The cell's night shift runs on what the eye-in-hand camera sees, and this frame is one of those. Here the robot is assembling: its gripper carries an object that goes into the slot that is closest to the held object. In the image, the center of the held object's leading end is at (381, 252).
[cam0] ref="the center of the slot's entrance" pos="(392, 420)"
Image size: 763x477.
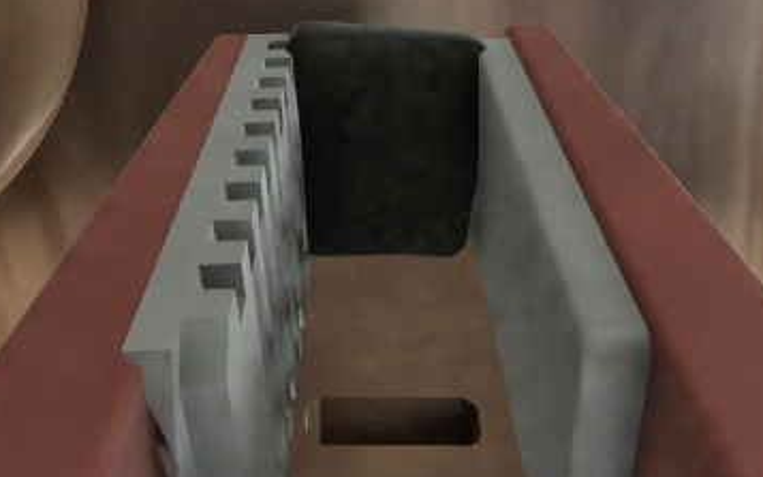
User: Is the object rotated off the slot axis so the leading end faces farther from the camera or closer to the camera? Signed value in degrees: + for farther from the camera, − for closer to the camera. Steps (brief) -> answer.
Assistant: Leading end at (381, 252)
20 mm back along its center line: (392, 46)
If it were straight, that would be at (389, 48)
The difference has a component of 1.9 px farther from the camera
At about 4.12 px/mm, that's 1.9 / 4.12 = 0.5 mm
Its back end leans asin(0.5 / 20) = 1° that way, so its leading end points closer to the camera
Answer: -1
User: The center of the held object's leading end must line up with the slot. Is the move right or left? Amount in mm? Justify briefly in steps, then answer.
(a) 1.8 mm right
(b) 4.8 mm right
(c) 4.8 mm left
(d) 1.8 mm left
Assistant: Leading end at (381, 252), slot at (392, 420)
Gap along the axis ≈ 17.2 mm
Pushed straight in, it lands at (376, 389)
Its miss has a component of 18.0 px left
Scale that way ≈ 9.84 px/mm
Offset = 18.0 / 9.84 = 1.8 mm
Answer: a
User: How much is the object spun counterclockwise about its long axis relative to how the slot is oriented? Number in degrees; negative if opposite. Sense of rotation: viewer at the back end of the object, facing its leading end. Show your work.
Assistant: Across its leading end, its midline runs from (297, 249) to (464, 254)
Matched to the slot, that would run from (297, 249) to (464, 254)
So it's rolled about 0°
Answer: 0
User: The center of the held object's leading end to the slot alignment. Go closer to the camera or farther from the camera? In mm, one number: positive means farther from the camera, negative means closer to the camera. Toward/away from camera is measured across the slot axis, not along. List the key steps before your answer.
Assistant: Leading end at (381, 252), slot at (392, 420)
Gap along the axis ≈ 17.2 mm
Pushed straight in, it lands at (376, 389)
Its miss has a component of 30.0 px farther from the camera
Scale that way ≈ 7.15 px/mm
Offset = 30.0 / 7.15 = 4.2 mm
Answer: -4.2
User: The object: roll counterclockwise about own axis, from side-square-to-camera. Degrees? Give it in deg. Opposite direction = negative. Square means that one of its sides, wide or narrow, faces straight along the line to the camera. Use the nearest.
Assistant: 2
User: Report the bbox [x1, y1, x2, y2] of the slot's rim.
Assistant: [302, 397, 483, 445]
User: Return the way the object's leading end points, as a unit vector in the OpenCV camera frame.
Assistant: [-0.07, 0.89, 0.46]
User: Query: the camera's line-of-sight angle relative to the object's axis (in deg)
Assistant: 57
